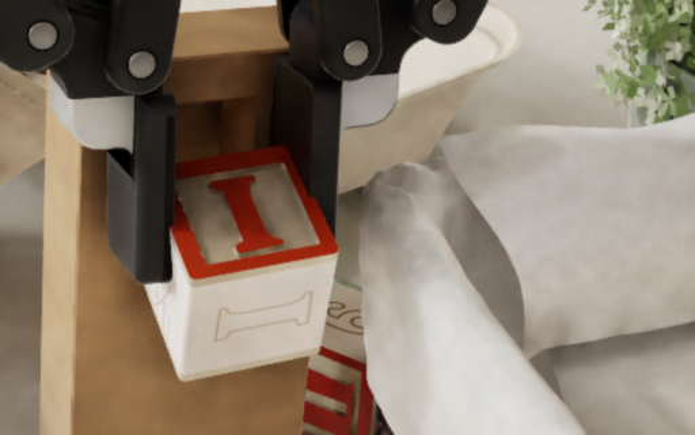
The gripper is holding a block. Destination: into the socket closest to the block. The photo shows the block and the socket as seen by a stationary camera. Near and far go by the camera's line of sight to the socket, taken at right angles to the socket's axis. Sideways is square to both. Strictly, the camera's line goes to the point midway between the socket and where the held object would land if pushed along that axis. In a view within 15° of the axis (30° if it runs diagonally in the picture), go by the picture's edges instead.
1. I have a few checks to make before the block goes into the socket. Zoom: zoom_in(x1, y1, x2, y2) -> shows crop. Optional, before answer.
zoom_in(0, 10, 380, 390)
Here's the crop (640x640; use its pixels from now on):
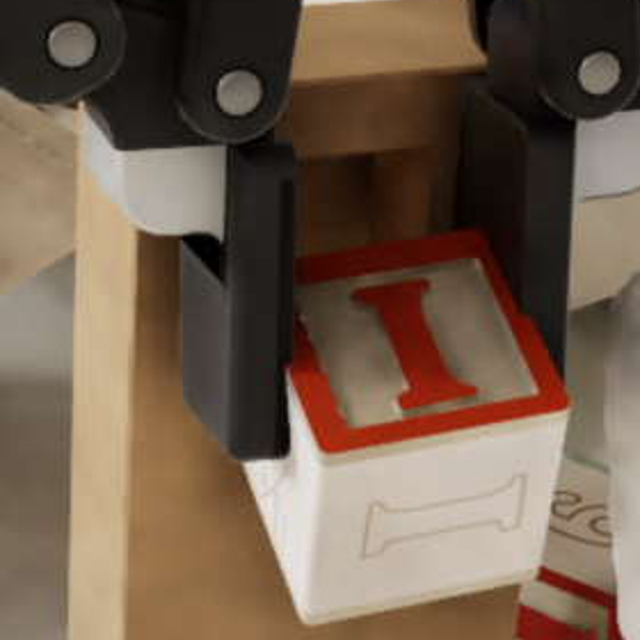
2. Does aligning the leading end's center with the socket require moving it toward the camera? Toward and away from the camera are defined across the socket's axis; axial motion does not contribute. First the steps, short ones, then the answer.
Leading end at (358, 335), socket at (308, 275)
Gap along the axis ≈ 6.6 mm
Pushed straight in, it lands at (338, 310)
Its miss has a component of 46.6 px away from the camera
Scale that way ≈ 6.86 px/mm
Offset = 46.6 / 6.86 = 6.8 mm
So: yes
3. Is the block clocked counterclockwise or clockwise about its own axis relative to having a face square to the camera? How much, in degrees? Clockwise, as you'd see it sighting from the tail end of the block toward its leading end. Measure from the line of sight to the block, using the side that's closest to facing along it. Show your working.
Across its leading end, its midline runs from (239, 356) to (474, 314)
Square to the camera, that would run from (244, 382) to (472, 287)
So it's rolled about 19° clockwise
So: 19° clockwise
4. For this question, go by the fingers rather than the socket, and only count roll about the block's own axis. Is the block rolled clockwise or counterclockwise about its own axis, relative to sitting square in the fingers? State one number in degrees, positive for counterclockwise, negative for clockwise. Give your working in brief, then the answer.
Across its leading end, its midline runs from (239, 356) to (474, 314)
Square in the fingers, that would run from (240, 348) to (473, 322)
So it's rolled about 5° counterclockwise
So: 5
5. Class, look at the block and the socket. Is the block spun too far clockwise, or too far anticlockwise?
anticlockwise
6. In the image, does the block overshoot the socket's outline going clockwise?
No.
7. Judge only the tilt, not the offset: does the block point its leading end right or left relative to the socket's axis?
right
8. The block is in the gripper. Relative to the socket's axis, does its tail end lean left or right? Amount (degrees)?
12° left
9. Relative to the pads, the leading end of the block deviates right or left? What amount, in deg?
1° left
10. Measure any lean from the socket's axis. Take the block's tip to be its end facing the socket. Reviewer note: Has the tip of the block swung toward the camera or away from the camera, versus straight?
The tip has swung 14° toward the camera.
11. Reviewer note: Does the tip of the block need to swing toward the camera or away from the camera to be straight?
The tip needs to swing 14° away from the camera.
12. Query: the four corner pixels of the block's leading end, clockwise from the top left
(246, 265), (488, 225), (461, 398), (233, 440)
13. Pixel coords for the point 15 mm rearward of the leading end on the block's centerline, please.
(397, 427)
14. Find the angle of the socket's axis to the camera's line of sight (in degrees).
34
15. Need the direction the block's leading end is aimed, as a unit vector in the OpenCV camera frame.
[-0.34, -0.71, 0.61]
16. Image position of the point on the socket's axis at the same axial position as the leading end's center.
(328, 299)
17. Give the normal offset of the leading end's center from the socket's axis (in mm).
6.8
